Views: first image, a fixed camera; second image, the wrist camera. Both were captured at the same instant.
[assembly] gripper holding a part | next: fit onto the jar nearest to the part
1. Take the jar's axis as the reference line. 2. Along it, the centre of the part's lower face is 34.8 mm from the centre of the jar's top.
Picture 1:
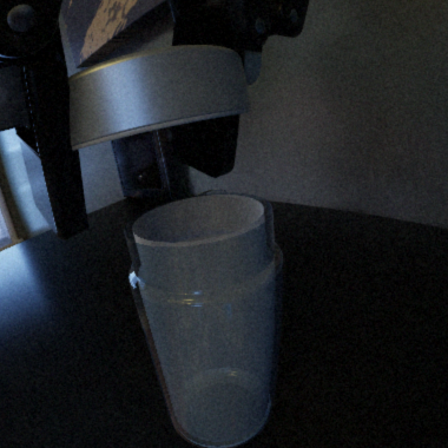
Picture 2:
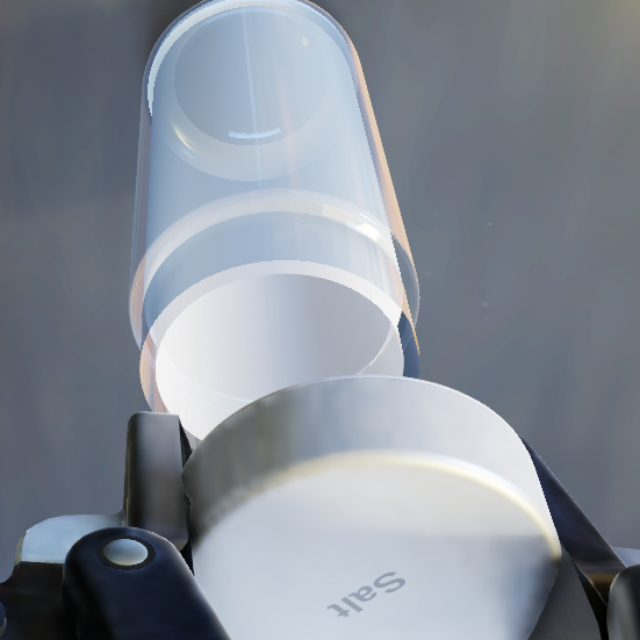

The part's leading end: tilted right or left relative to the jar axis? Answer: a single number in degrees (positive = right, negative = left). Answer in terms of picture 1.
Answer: 1
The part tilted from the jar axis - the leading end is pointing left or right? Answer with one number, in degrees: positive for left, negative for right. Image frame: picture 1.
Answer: -1
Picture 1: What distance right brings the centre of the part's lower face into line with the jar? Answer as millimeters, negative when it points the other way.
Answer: 6
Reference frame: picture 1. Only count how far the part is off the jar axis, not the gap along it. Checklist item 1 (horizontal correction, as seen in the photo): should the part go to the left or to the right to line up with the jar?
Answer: Right
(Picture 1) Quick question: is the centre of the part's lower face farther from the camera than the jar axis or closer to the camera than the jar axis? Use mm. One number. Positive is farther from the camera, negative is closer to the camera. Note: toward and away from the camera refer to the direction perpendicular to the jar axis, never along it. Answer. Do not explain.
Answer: -5
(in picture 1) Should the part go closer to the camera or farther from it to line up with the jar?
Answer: Farther
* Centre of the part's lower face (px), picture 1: (154, 128)
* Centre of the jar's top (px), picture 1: (203, 252)
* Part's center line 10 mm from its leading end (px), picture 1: (144, 87)
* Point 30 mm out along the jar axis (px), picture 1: (183, 142)
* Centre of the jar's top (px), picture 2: (273, 319)
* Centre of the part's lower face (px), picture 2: (352, 504)
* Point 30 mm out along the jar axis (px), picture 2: (288, 471)
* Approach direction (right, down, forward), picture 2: [0.03, -0.56, 0.83]
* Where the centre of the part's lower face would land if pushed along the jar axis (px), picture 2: (325, 323)
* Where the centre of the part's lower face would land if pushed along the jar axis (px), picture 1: (182, 264)
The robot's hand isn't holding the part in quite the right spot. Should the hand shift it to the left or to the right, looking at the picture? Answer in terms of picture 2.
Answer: It should shift it to the left.
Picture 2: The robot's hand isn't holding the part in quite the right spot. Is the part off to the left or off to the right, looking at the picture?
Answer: It's off to the right.
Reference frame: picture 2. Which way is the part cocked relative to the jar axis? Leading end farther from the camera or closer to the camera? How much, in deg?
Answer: 0 degrees
